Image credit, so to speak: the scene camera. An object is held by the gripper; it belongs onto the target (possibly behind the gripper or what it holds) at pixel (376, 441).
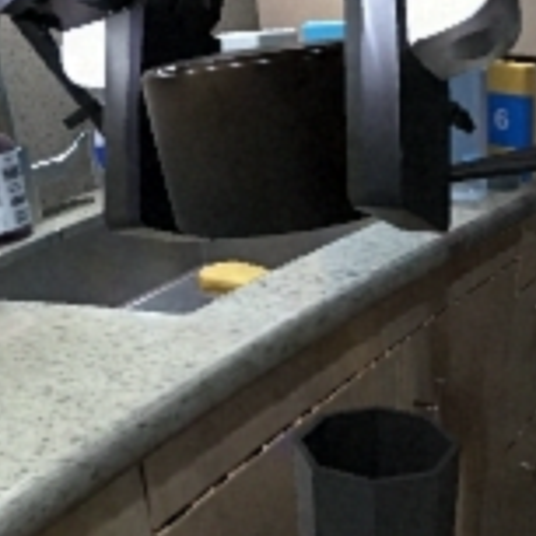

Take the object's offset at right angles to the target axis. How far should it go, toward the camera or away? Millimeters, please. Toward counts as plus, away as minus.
+2.1 mm
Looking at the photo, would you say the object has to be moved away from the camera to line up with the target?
No
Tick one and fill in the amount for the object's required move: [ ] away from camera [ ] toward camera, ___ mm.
Toward camera, 2.1 mm
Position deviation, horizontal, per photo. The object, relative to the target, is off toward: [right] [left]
Left
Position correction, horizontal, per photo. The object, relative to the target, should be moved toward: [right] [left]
Right
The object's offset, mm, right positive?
-12.0 mm
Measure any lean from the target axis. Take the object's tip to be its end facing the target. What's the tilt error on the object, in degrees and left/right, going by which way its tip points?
5° right
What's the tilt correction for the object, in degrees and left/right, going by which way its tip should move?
5° left
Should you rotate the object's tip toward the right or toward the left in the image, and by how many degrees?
Toward the left, 5°
